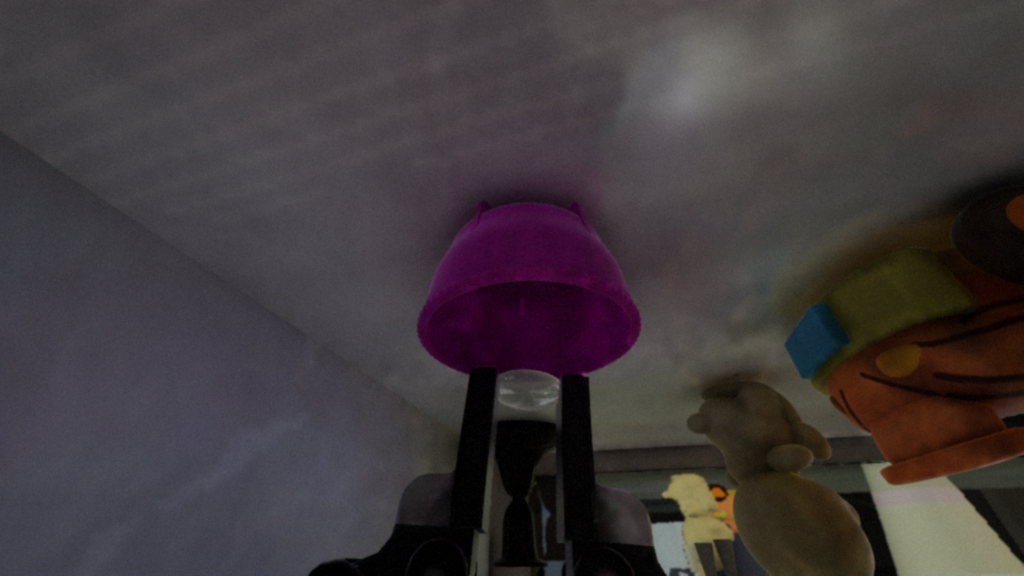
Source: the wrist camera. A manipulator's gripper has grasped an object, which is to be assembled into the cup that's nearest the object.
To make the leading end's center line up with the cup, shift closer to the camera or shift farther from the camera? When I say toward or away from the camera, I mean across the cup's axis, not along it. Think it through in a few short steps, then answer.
Leading end at [527, 381], cup at [528, 342]
Gap along the axis ≈ 5.0 mm
Pushed straight in, it lands at [527, 365]
Its miss has a component of 23.4 px farther from the camera
Scale that way ≈ 1.52 px/mm
Offset = 23.4 / 1.52 = 15.4 mm
Answer: Closer

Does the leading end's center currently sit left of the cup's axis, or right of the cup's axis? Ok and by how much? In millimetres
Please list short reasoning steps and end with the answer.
Leading end at [527, 381], cup at [528, 342]
Gap along the axis ≈ 5.0 mm
Pushed straight in, it lands at [527, 365]
Its miss has a component of 1.6 px left
Scale that way ≈ 3.46 px/mm
Offset = 1.6 / 3.46 = 0.5 mm
Answer: 0.5 mm left

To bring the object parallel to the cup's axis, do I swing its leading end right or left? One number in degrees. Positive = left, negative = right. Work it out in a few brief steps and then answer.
Leading end at [527, 381]
10 mm back along its center line: [526, 415]
If it were straight, that would be at [528, 415]
The difference has a component of 2.3 px left
At about 3.56 px/mm, that's 2.3 / 3.56 = 0.6 mm
Its back end leans asin(0.6 / 10) = 3° that way, so its leading end points right
Answer: 3

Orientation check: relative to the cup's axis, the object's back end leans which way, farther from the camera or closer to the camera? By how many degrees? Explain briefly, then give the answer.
If it were straight, the object would be seen about 69° from end-on
It's seen about 68° from end-on
Its back end leans 69 - 68 = 1° closer to the camera, so its leading end points farther from the camera
Answer: 1 degree closer

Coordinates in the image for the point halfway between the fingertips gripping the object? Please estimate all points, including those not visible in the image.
[527, 384]

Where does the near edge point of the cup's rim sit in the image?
[526, 281]

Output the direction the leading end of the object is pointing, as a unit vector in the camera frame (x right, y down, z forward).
[0.07, -0.80, 0.60]

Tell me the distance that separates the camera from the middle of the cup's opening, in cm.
9.8 cm

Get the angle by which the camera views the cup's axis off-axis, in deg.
63

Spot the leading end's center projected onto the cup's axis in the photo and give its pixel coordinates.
[528, 359]
